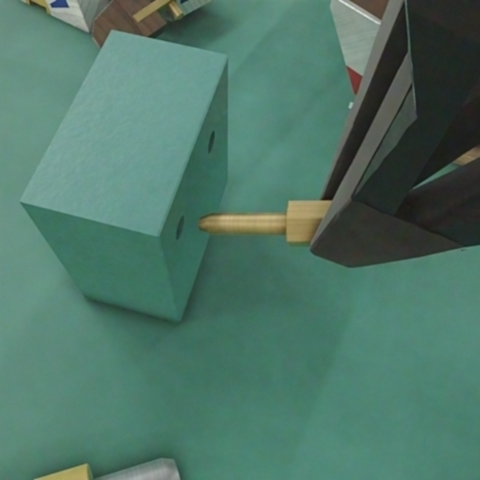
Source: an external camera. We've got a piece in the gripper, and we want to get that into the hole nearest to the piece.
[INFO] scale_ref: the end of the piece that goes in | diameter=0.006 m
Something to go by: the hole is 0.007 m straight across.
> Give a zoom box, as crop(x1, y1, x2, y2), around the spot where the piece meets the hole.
crop(140, 150, 290, 300)
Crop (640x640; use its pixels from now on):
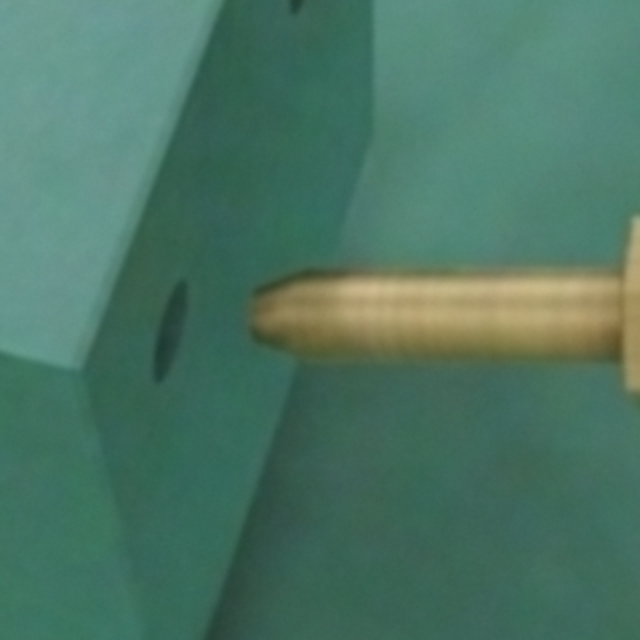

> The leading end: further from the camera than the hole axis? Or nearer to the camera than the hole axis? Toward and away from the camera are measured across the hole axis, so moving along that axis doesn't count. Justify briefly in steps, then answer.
Leading end at (257, 315), hole at (170, 331)
Gap along the axis ≈ 4.9 mm
Pushed straight in, it lands at (185, 297)
Its miss has a component of 5.4 px further from the camera
Scale that way ≈ 3.31 px/mm
Offset = 5.4 / 3.31 = 1.6 mm
=> further

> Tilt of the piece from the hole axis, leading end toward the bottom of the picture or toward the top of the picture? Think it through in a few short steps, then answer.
Leading end at (257, 315)
20 mm back along its center line: (562, 316)
If it were straight, that would be at (558, 390)
The difference has a component of 72.1 px toward the top of the picture
At about 15.9 px/mm, that's 72.1 / 15.9 = 4.5 mm
Its rear end leans asin(4.5 / 20) = 13° that way, so its leading end points toward the bottom of the picture
=> down

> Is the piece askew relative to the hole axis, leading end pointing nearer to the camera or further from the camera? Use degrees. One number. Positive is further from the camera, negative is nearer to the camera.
+9

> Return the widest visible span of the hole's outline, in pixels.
109 px

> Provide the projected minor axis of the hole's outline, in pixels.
23 px

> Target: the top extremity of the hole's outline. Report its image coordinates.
(184, 278)

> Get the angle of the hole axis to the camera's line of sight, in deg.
78 degrees

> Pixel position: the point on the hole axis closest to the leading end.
(243, 349)
